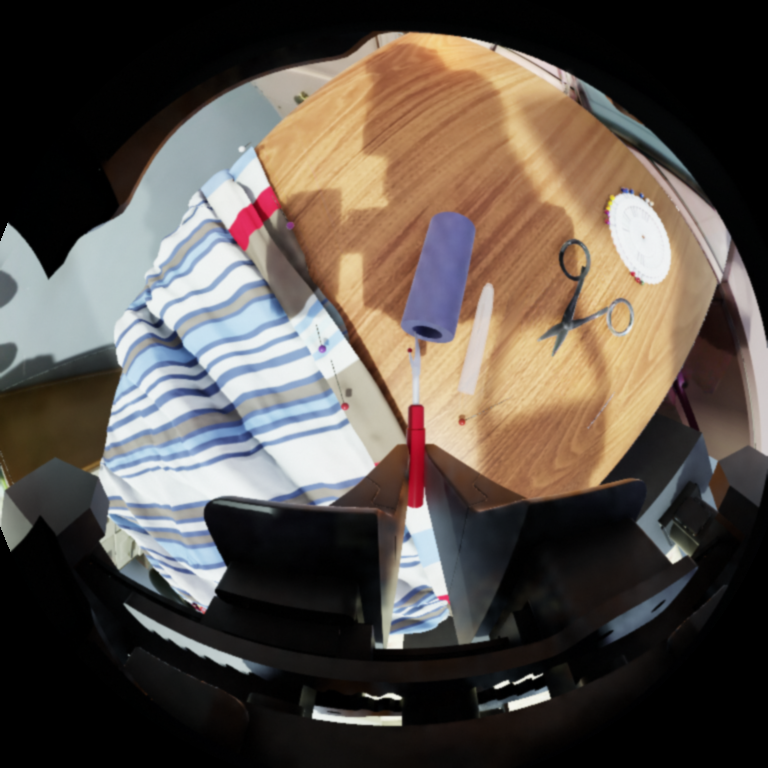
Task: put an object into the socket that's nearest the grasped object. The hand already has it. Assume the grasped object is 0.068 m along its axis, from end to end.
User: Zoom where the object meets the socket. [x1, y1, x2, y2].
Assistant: [360, 320, 480, 440]
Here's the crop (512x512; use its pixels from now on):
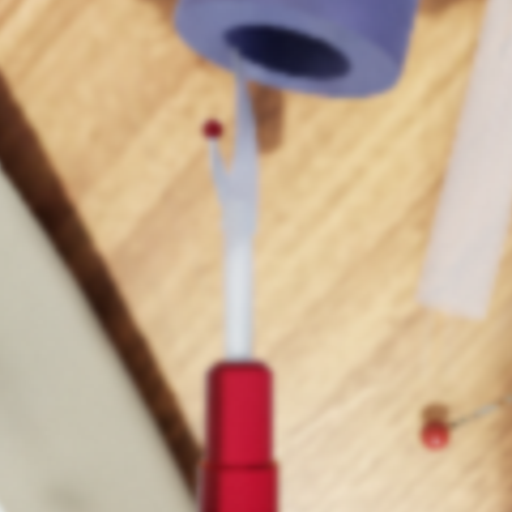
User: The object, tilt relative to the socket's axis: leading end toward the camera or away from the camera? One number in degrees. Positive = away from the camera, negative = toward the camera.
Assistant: -9
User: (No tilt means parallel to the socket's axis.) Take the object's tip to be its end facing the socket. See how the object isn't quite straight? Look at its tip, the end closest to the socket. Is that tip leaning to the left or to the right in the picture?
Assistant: Left
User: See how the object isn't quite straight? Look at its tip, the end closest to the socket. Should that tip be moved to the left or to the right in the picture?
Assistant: Right
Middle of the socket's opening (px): (286, 52)
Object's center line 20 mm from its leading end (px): (240, 272)
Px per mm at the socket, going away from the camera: 3.9
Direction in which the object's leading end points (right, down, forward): [-0.01, -1.00, 0.01]
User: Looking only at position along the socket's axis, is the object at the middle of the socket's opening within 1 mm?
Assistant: Yes
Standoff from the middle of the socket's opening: 0.7 mm
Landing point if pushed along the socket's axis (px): (239, 38)
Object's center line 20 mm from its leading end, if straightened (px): (177, 261)
